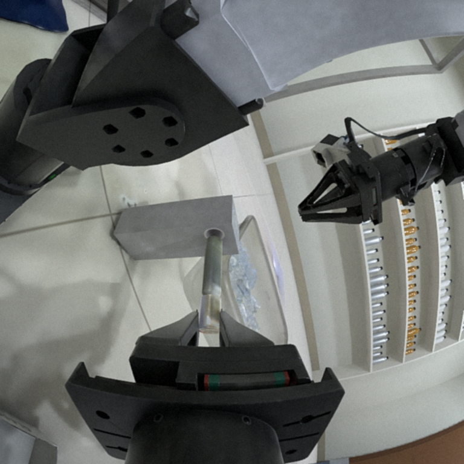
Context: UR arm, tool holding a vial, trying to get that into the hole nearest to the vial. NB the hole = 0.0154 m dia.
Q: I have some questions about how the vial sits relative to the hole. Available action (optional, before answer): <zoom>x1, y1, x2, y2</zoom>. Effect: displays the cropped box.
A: <zoom>170, 200, 270, 300</zoom>
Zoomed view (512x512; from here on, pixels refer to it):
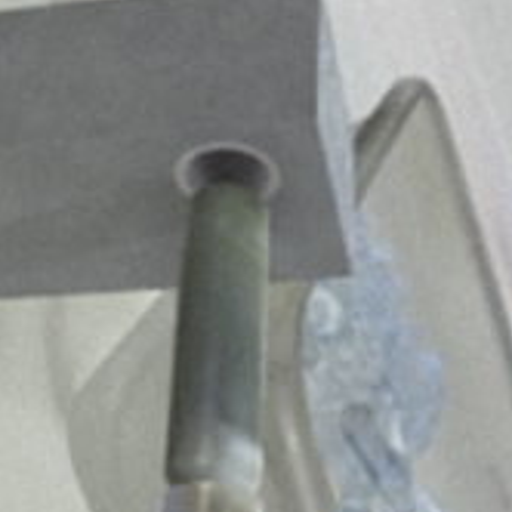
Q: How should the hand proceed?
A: Shift the vial 2.0 mm closer to the camera. Then guide it straight in.
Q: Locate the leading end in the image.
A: [226, 206]
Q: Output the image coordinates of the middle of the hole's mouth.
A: [227, 176]
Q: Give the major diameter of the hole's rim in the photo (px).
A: 88
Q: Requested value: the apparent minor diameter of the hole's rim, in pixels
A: 54
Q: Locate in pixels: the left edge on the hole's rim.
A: [183, 173]
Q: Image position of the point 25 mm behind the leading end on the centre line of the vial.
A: [219, 327]
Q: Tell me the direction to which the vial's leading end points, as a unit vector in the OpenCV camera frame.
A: [0.00, -0.75, 0.66]
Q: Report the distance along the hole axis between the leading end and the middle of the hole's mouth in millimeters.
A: 5.0 mm
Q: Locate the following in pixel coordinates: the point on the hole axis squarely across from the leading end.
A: [225, 199]
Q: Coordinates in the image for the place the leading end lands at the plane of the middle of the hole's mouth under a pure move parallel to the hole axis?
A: [228, 184]
